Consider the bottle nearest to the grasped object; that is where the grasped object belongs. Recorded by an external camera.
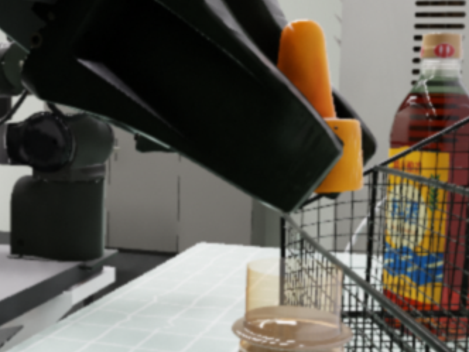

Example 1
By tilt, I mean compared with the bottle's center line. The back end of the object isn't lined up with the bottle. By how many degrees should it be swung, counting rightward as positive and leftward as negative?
+3°

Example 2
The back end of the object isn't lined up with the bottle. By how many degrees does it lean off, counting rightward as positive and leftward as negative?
-3°

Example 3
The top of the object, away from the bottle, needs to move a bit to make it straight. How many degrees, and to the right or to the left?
3° to the right

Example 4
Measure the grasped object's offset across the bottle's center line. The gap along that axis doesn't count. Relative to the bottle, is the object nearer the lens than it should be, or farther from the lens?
Farther

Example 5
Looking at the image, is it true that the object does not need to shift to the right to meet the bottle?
Yes
